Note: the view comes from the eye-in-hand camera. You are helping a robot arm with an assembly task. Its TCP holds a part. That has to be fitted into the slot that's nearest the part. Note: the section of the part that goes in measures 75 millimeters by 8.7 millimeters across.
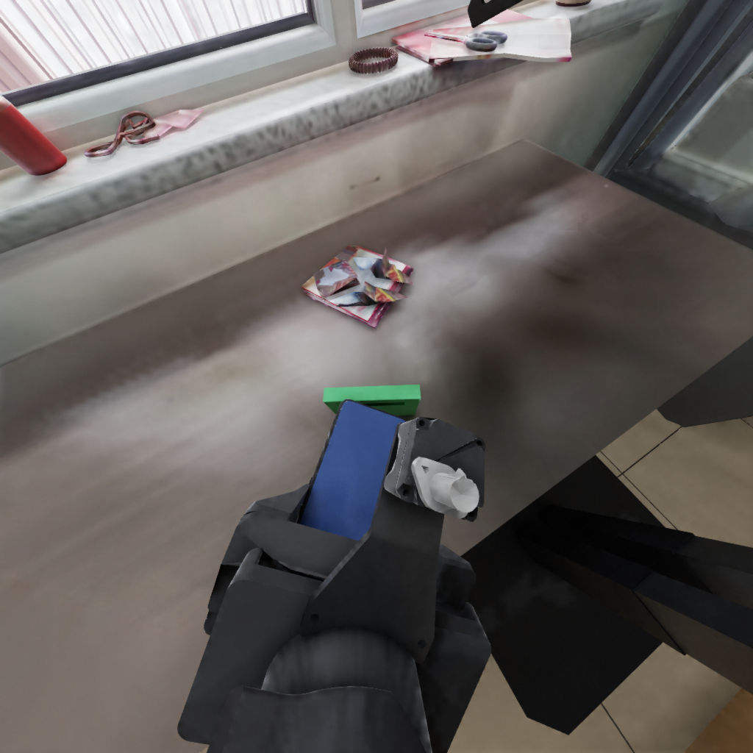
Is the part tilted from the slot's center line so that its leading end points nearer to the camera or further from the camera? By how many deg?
further, 10 degrees

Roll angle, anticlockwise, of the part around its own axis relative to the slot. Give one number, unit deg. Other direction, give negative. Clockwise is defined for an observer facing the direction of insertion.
-19

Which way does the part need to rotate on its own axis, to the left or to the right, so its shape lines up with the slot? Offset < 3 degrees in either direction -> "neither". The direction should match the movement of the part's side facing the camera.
left

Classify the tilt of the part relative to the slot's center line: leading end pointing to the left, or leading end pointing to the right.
right

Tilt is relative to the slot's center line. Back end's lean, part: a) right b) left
b

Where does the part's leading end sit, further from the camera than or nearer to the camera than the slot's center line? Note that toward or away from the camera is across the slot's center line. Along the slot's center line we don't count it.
nearer

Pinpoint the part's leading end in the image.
(376, 409)

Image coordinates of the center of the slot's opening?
(372, 404)

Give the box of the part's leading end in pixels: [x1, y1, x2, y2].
[346, 398, 405, 419]

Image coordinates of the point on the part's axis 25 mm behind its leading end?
(370, 431)

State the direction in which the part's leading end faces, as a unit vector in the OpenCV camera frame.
[0.24, -0.81, 0.54]

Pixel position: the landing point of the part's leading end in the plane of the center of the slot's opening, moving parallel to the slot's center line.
(376, 398)

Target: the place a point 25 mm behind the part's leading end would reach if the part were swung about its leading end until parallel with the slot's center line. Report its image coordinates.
(377, 433)
